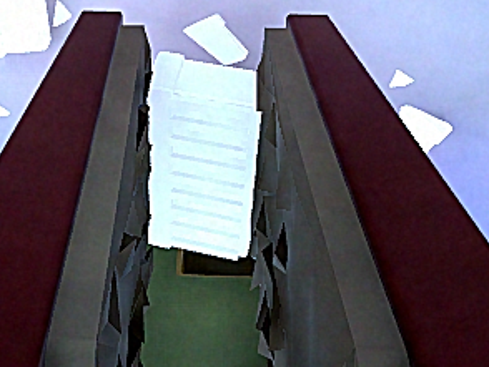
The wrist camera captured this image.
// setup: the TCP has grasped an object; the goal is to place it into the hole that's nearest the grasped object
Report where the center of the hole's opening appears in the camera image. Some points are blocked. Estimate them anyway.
[229, 258]
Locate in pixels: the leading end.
[201, 234]
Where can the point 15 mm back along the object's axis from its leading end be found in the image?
[205, 124]
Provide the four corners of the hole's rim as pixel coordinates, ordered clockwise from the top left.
[182, 240], [275, 243], [280, 277], [180, 274]
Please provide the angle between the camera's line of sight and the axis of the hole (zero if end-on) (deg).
54
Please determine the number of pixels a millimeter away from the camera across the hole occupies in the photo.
5.7
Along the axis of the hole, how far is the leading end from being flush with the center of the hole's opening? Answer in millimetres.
8.6 mm
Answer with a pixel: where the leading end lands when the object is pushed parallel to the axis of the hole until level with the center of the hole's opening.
[201, 310]
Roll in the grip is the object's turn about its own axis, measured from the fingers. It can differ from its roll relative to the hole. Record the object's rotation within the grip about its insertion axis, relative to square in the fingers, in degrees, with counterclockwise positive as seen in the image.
-12°
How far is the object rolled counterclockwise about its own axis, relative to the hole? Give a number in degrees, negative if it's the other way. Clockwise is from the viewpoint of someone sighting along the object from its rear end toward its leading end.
-11
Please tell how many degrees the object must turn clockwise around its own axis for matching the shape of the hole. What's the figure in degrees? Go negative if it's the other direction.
-11
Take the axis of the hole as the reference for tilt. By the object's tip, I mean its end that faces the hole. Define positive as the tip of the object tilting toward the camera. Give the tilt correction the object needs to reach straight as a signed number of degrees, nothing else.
19
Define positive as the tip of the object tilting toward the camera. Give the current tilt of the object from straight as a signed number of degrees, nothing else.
-19
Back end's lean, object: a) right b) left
a
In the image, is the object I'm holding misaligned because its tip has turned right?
No
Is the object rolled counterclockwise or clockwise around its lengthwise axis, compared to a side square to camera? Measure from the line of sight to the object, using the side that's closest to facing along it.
Clockwise
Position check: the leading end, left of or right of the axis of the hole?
Left
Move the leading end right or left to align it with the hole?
Right
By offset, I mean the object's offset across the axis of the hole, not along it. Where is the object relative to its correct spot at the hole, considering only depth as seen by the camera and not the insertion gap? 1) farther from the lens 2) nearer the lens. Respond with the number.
2
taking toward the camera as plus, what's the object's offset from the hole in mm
+8.5 mm
